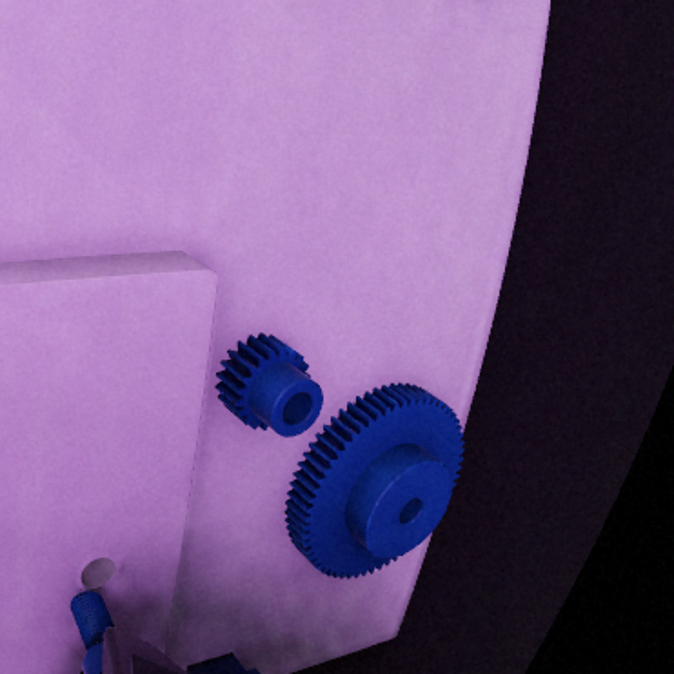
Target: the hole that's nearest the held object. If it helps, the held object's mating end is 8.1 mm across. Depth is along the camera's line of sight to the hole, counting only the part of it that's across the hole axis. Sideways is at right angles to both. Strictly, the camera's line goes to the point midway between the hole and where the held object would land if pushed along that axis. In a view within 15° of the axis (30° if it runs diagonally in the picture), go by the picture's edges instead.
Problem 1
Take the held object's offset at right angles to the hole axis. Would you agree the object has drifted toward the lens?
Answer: No
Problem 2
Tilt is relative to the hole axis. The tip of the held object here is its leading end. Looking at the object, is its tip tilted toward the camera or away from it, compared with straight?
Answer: away
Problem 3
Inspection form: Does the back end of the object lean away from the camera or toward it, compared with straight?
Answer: The back end leans 5° toward the camera.
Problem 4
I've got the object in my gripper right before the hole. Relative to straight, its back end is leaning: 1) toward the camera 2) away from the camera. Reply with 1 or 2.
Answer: 1
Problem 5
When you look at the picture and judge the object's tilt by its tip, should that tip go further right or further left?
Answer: The tip should go further left.
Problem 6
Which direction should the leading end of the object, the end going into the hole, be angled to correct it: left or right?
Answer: left
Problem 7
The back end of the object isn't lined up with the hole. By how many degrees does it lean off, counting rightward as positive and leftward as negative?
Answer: -7°
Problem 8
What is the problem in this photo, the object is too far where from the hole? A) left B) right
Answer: A
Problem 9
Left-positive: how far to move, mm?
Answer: -6.3 mm
